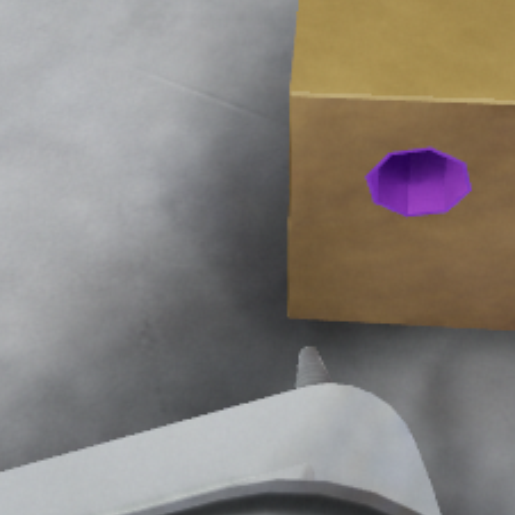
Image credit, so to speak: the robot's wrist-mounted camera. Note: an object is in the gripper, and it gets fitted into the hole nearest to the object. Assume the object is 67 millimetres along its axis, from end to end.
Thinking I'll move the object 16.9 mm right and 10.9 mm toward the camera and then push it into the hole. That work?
Not yet. Tilt the object's tail end 12° left and 3° away from the camera, pivoting on its leading end. Then make that move, and push it straight in.
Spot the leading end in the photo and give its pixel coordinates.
(307, 349)
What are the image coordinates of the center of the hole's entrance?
(418, 183)
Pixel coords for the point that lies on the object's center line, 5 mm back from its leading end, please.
(312, 374)
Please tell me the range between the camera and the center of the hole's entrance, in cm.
23.5 cm
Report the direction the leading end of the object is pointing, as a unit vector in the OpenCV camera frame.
[-0.09, -0.85, 0.52]
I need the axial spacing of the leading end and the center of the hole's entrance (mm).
27.4 mm
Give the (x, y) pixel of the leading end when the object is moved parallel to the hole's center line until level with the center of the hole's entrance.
(318, 221)
